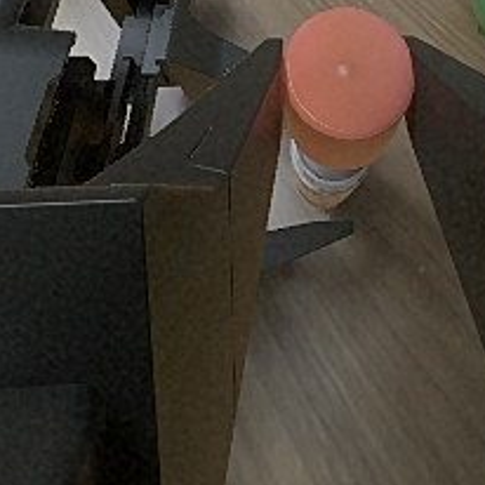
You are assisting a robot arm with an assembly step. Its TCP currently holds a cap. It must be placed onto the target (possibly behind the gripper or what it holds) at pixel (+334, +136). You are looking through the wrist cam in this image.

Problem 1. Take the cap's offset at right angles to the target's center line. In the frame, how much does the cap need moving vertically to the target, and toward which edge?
1.7 mm, toward the bottom edge
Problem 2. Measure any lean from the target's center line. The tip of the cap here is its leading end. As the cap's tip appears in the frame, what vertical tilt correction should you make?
Tip tilted up
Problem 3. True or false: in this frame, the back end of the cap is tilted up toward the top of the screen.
True
